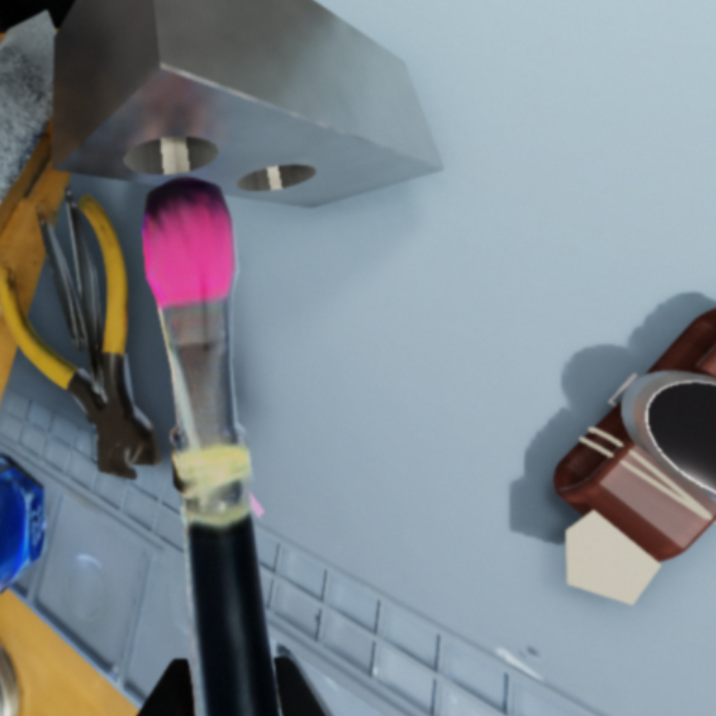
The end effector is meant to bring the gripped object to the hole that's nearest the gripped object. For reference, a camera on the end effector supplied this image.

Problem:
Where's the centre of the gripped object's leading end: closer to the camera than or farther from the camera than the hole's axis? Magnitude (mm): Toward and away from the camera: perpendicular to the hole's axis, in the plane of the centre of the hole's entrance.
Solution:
6.7 mm farther
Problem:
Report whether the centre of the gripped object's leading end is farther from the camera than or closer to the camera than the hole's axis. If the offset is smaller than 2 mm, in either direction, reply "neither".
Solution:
farther
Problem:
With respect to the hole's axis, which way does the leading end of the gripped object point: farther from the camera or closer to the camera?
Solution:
farther
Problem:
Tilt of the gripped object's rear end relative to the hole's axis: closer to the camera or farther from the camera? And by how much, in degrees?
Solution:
2° closer
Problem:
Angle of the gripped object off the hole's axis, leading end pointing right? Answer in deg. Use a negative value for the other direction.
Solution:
1
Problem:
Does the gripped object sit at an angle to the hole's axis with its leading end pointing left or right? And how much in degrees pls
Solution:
1° right
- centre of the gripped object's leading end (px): [182, 182]
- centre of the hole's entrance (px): [171, 158]
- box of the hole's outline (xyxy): [123, 136, 217, 174]
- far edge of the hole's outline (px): [173, 174]
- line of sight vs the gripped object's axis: 69°
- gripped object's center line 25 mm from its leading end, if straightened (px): [193, 278]
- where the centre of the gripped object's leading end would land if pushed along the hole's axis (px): [180, 166]
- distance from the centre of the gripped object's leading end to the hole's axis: 7.1 mm
